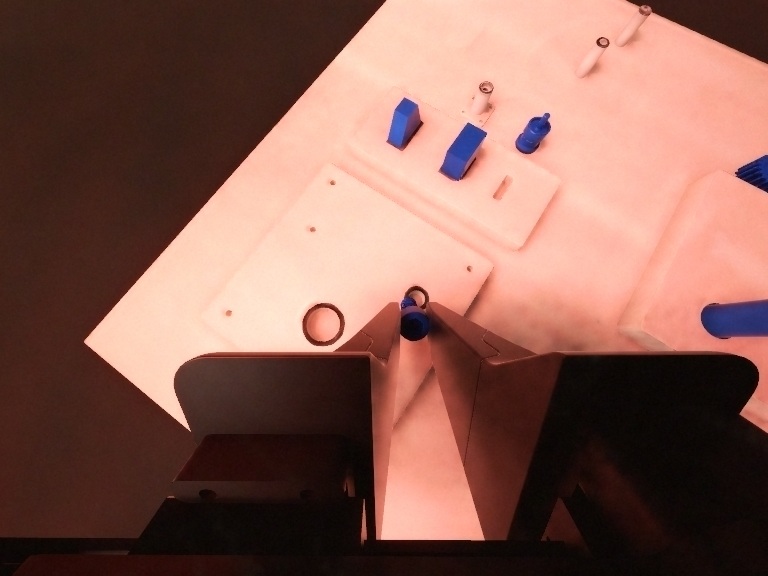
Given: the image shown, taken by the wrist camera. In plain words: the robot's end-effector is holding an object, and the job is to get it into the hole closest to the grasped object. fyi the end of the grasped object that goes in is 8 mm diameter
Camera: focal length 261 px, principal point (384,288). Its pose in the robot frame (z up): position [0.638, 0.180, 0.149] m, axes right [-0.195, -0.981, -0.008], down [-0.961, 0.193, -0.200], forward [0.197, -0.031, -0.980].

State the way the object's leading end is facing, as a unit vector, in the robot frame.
[0.43, -0.09, -0.90]
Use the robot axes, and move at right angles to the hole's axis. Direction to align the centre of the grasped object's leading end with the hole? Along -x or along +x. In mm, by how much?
+x, 2.9 mm
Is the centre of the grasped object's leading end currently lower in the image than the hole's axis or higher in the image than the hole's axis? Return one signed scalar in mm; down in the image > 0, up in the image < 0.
+3.8
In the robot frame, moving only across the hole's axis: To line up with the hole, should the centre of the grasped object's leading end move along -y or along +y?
-y
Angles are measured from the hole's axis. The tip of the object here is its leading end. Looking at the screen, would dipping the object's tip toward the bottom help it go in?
Yes
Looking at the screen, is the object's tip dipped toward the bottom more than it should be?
No
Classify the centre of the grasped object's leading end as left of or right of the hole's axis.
left
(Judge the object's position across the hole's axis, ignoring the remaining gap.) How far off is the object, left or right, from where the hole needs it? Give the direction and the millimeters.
4.6 mm left
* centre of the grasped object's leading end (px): (408,304)
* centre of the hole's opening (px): (416,298)
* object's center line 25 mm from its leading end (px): (413,324)
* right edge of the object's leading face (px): (416,304)
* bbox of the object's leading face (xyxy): [400, 296, 416, 312]
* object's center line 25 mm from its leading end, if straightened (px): (413,296)
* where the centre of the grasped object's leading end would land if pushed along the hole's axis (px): (407,305)
